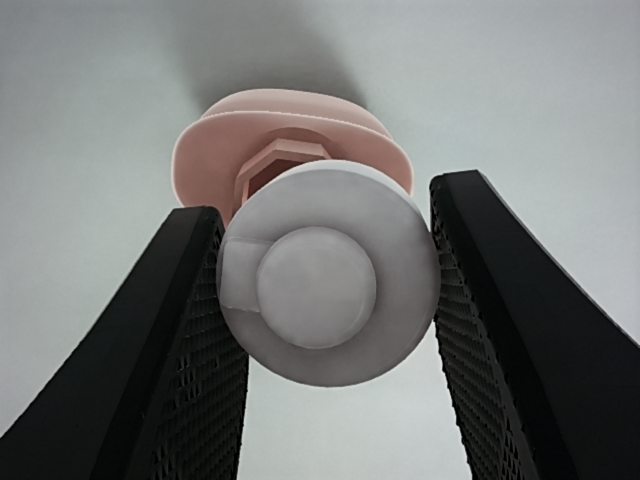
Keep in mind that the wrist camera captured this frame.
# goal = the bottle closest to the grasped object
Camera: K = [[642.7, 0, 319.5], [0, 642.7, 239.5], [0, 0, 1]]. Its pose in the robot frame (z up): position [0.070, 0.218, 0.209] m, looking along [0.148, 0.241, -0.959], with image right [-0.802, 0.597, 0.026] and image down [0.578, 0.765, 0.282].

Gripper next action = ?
Tilt the grasped object's rear end 6° right and 5° down in the image, pivoting on its leading end. Move the grasped object 6 mm left and 1 mm up in the image. Then guide it straight on.
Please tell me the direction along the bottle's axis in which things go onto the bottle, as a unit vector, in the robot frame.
[0.00, 0.00, -1.00]
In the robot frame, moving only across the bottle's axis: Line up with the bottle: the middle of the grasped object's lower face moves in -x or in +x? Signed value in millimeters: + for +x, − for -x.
+4
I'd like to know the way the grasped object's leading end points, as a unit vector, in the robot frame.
[-0.04, 0.13, -0.99]
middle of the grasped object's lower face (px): (333,254)
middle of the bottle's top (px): (291,209)
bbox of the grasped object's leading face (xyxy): [239, 158, 430, 345]
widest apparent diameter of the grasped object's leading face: 192 px
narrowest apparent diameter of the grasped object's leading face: 185 px
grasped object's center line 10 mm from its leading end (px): (328,274)
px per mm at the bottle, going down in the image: 6.0
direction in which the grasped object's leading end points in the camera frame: [0.08, -0.20, 0.98]
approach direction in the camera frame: [-0.03, -0.28, 0.96]
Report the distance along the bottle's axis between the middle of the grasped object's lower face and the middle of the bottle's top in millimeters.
Can't tell exactly when looking along the axis: probably 16 to 28 mm. A look from the side would help.
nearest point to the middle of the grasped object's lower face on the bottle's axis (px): (289,245)
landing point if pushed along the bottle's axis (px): (327,217)
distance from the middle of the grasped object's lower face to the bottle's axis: 6 mm
